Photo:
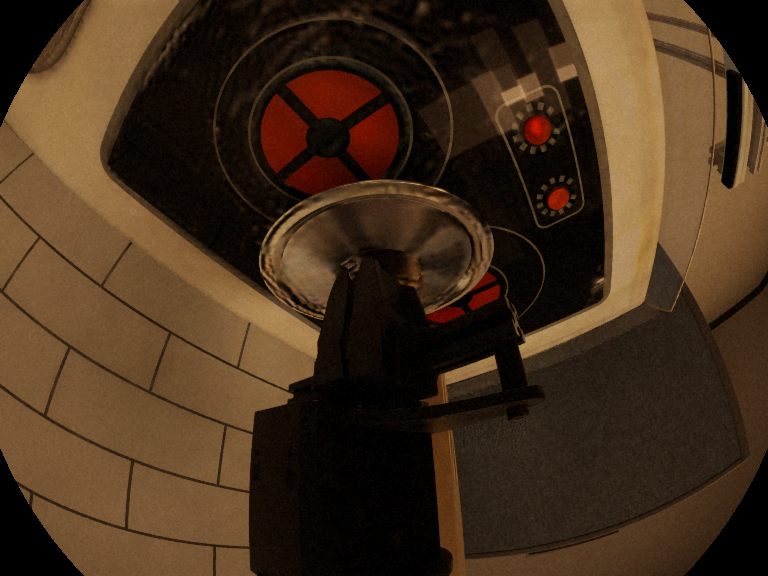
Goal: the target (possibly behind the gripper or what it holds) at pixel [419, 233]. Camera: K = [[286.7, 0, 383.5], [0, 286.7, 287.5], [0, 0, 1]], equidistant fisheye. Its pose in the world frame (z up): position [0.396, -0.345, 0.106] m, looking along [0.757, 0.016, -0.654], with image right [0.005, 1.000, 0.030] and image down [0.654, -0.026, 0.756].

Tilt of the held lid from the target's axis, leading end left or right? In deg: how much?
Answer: left, 2 degrees

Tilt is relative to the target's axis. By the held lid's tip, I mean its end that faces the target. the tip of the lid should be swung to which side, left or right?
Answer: right

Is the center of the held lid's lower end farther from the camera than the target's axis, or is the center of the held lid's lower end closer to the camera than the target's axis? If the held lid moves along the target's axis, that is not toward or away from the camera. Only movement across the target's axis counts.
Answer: farther

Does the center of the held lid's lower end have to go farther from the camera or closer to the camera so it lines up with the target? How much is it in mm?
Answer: closer, 5.8 mm

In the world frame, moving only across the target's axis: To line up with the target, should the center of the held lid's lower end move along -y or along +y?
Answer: +y

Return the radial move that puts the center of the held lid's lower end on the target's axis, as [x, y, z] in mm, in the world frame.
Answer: [-7.9, 19.0, 0.0]

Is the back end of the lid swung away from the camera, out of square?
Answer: Yes

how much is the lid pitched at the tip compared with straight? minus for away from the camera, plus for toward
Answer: +10°

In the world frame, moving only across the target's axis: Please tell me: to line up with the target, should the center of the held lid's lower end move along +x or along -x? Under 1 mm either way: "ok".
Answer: -x
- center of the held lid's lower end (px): (378, 270)
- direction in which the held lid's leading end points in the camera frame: [-0.09, -0.85, 0.52]
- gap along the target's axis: 14.9 mm
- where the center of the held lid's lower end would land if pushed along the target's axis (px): (377, 247)
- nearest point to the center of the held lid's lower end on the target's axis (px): (423, 255)
